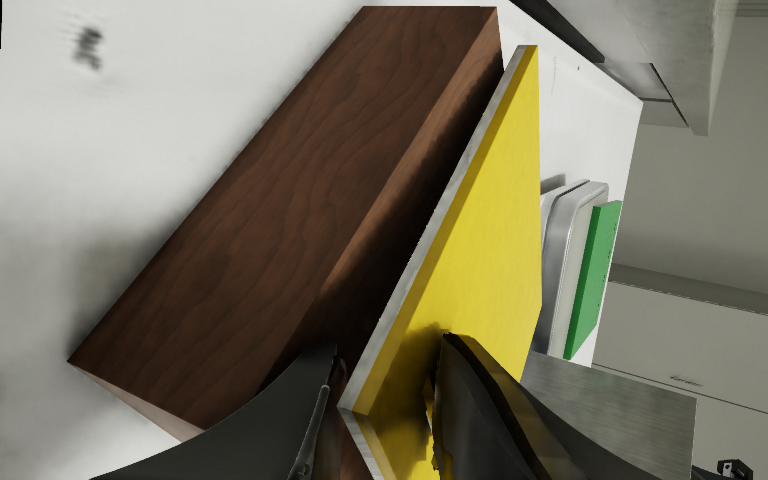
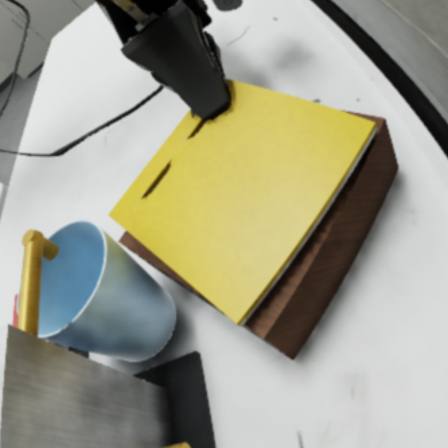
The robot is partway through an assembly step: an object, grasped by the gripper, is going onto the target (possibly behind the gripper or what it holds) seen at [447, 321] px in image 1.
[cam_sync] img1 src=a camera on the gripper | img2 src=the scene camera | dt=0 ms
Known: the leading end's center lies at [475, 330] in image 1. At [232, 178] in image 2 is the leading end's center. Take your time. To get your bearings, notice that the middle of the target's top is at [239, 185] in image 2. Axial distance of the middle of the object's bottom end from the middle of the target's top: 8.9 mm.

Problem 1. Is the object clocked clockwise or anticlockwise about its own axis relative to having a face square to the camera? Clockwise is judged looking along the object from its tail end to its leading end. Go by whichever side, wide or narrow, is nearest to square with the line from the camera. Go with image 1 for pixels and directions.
clockwise

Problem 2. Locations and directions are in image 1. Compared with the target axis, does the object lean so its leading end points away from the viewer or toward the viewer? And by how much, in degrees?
toward, 3°

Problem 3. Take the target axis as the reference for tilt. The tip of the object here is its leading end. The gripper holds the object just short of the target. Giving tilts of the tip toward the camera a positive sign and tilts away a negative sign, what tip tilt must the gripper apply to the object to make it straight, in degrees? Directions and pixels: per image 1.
-3°

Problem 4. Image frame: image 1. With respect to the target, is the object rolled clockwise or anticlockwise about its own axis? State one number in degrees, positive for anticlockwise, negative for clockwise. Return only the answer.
-6

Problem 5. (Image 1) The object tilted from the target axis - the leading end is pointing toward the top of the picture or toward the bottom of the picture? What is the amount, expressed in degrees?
down, 3°

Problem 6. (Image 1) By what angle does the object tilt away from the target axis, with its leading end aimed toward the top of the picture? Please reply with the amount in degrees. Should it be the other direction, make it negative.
-3
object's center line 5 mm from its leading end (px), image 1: [491, 334]
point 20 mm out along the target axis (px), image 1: [510, 339]
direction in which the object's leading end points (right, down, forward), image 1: [-0.90, -0.15, 0.41]
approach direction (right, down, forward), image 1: [-0.86, -0.19, 0.47]
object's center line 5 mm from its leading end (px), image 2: [228, 173]
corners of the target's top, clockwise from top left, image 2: [218, 94], [386, 117], [264, 339], [116, 241]
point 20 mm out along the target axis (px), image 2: [223, 164]
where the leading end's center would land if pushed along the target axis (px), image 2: [239, 187]
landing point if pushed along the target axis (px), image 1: [448, 322]

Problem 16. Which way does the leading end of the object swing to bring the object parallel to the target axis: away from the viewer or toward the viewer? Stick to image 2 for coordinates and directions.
toward

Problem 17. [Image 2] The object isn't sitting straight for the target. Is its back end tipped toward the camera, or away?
Toward

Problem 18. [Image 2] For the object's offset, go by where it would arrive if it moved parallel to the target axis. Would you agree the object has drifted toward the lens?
Yes

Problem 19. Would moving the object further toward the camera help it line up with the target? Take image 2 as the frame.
No

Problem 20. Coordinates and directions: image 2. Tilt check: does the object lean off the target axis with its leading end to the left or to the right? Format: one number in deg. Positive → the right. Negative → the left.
-1
